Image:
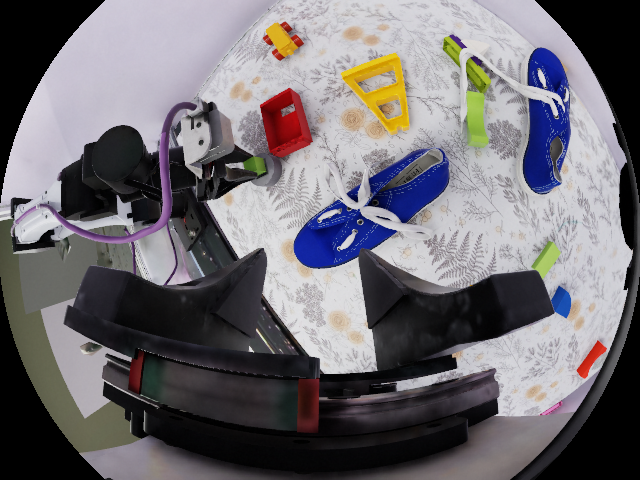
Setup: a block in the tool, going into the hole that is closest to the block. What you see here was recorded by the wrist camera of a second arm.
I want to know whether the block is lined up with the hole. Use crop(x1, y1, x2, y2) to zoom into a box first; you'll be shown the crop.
crop(180, 130, 280, 230)
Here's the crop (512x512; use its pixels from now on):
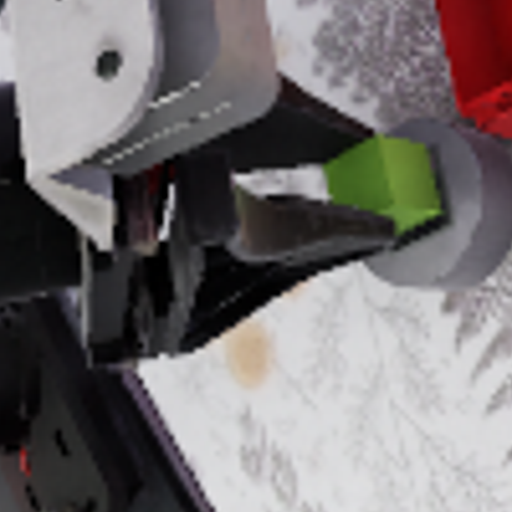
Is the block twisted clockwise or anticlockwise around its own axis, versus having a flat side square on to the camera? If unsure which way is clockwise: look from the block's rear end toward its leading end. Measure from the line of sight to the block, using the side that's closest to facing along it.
Anticlockwise
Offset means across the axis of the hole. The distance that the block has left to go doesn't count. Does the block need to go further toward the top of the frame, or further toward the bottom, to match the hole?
Further toward the bottom
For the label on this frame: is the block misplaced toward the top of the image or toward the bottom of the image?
Top
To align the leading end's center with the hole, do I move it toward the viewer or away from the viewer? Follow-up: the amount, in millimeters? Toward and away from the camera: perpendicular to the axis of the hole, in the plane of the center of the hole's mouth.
Unclear from this view: probably between 8.0 mm toward and 2.0 mm away. A closer look or another angle would help.
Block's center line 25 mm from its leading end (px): (356, 184)
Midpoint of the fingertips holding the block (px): (387, 177)
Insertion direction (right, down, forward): [0.41, -0.15, 0.90]
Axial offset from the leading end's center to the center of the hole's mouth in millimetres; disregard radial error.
Unclear from this far: roughly 0 to 11 mm. A closer look would settle it.
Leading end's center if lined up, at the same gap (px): (410, 202)
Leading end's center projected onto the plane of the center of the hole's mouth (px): (407, 192)
